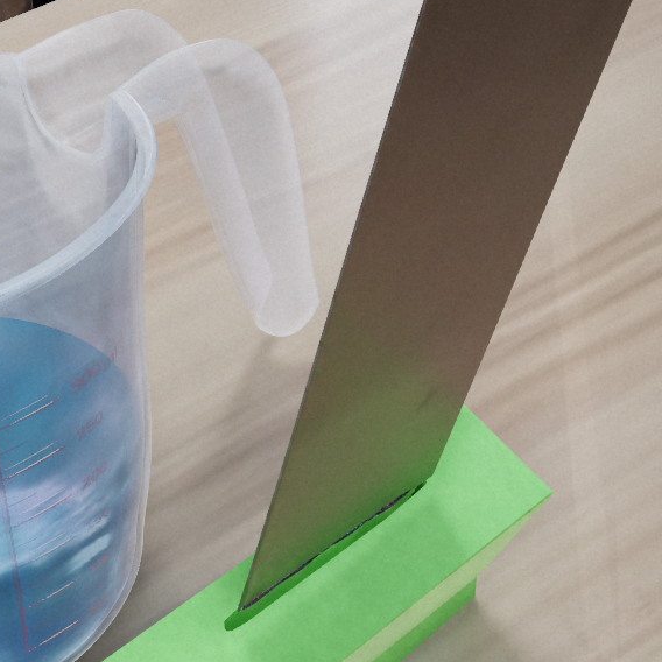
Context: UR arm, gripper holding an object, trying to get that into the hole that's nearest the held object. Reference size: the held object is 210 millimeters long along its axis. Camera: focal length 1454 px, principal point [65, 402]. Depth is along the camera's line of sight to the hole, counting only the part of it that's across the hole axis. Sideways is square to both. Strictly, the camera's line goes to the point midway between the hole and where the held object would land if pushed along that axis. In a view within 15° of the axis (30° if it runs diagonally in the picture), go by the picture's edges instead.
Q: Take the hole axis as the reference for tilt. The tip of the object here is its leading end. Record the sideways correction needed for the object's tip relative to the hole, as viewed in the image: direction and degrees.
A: Left, 10°

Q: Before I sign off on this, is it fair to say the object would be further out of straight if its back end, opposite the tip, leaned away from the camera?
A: Yes

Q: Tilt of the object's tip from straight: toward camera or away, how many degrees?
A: Toward, 6°
